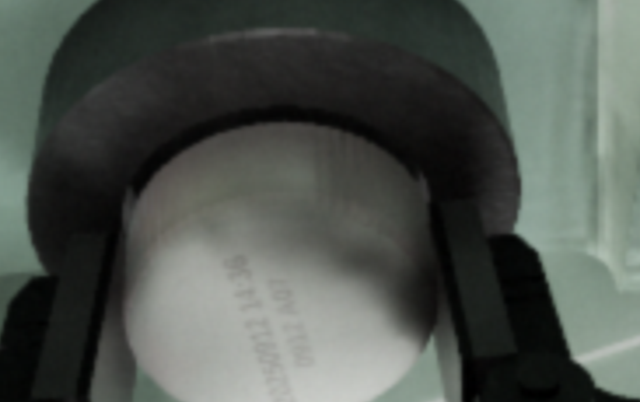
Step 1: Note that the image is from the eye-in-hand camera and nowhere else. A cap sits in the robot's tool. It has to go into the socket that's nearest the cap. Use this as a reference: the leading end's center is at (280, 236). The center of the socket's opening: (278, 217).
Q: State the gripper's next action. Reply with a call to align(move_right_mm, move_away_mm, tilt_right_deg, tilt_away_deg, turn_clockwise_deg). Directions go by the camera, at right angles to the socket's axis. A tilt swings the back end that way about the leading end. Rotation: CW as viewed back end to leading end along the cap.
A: align(-0.3, 0.1, 0, 5, 0)

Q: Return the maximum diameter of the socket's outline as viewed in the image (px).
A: 307 px

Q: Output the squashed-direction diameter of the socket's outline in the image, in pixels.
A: 208 px

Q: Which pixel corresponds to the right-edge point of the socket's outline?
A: (429, 209)

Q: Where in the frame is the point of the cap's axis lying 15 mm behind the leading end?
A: (282, 319)

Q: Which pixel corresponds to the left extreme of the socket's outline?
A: (123, 224)

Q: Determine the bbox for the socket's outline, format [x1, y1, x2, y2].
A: [123, 106, 429, 315]

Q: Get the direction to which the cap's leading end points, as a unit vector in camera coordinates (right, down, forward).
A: [-0.09, -0.51, 0.86]

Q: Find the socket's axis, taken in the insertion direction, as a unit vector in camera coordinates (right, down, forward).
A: [-0.09, -0.58, 0.81]

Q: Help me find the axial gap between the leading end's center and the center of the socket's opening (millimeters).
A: 4 mm

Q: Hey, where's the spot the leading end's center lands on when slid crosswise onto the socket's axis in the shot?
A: (278, 237)

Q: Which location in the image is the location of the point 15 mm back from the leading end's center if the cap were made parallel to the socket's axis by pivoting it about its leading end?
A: (283, 325)

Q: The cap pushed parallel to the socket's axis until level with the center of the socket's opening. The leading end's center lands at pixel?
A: (280, 216)

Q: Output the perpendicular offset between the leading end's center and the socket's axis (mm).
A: 0 mm
